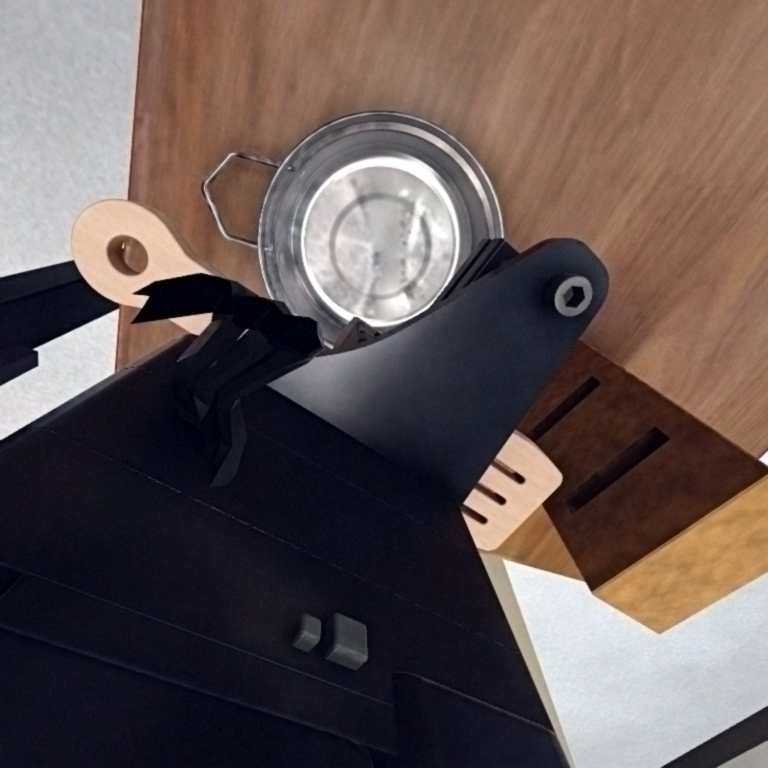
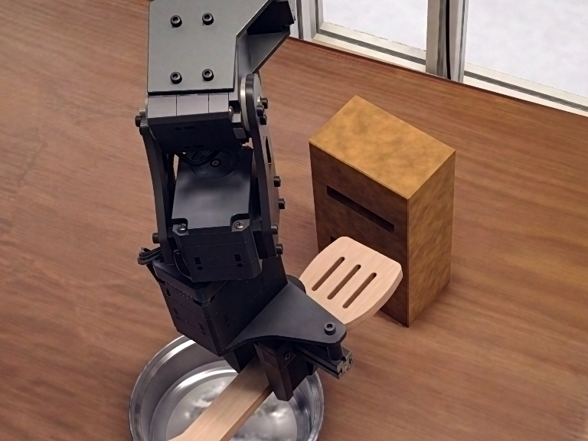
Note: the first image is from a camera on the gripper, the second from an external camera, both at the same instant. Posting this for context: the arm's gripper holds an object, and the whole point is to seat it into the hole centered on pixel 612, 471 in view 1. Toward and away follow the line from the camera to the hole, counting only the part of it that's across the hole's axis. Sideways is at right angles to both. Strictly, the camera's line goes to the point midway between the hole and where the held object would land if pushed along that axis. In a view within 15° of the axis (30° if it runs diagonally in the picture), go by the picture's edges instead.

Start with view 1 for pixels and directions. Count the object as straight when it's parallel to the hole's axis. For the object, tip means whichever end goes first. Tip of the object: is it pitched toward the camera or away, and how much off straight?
Toward, 2°
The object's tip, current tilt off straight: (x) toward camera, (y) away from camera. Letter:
x
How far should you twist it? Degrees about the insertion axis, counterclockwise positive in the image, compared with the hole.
-7
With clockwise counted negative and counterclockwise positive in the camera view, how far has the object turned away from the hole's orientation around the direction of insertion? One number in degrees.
+7°
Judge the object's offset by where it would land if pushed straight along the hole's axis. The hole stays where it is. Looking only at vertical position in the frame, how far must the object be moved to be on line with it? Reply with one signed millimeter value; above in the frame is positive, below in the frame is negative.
+30.3 mm
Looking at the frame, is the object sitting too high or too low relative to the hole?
Too low
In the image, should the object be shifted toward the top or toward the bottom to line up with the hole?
Toward the top
